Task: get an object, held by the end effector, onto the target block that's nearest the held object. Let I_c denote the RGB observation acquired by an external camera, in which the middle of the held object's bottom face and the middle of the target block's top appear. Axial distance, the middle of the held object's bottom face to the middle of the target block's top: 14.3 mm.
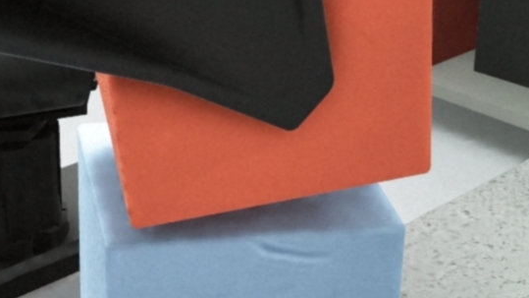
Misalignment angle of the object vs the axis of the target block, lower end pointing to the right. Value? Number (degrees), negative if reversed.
5

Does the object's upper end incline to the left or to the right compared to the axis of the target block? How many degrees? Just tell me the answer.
5° left

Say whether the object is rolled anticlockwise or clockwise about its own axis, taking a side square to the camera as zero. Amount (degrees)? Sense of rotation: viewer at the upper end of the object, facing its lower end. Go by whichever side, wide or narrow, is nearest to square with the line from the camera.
9° anticlockwise

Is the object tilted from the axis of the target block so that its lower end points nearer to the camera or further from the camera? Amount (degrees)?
15° further

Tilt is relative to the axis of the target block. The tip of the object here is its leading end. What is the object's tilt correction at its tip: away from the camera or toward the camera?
The tip needs 15° toward the camera.

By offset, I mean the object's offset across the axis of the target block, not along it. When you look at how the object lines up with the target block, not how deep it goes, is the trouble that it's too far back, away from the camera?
No

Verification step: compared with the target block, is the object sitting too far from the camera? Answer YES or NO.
NO
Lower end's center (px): (251, 113)
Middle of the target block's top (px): (230, 169)
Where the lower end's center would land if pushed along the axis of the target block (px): (249, 179)
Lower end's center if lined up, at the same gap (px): (232, 104)
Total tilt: 16°
